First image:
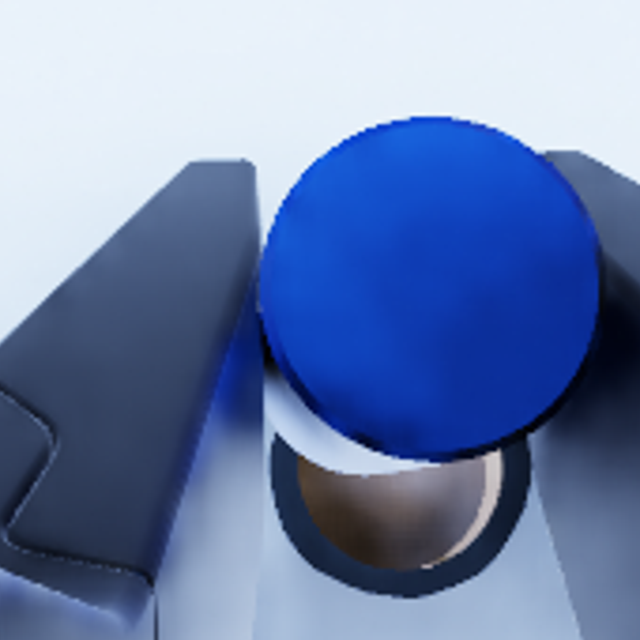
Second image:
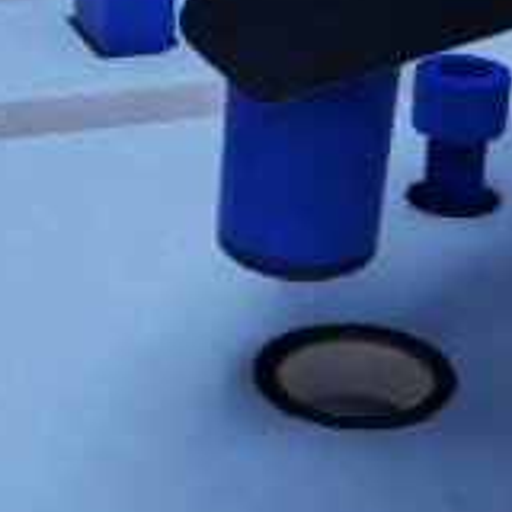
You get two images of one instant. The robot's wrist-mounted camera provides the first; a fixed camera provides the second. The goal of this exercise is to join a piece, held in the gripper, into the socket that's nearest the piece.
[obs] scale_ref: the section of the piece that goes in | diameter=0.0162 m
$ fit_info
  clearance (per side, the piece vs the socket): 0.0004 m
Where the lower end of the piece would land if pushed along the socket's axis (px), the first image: (340, 393)
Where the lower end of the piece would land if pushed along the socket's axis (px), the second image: (290, 389)
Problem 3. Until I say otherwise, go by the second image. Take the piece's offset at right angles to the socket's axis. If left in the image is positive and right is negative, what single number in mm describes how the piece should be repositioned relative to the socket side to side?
-7 mm
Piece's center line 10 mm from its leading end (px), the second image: (305, 153)
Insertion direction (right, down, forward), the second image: [-0.05, 0.89, 0.45]
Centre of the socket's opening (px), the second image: (355, 373)
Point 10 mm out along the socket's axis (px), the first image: (419, 456)
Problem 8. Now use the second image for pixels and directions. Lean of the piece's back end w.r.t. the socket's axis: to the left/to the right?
Right
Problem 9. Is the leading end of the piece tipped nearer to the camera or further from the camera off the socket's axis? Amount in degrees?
4° further
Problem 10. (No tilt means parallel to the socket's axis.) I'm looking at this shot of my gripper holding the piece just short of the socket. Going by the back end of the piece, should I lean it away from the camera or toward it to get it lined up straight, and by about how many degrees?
Away from the camera, 4°
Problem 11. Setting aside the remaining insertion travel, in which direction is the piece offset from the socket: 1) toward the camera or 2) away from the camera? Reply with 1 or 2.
1
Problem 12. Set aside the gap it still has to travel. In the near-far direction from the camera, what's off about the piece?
It's too near the camera.
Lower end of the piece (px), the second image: (296, 242)
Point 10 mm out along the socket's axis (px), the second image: (360, 292)
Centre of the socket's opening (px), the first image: (401, 467)
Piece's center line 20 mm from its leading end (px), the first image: (385, 340)
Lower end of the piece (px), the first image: (365, 365)
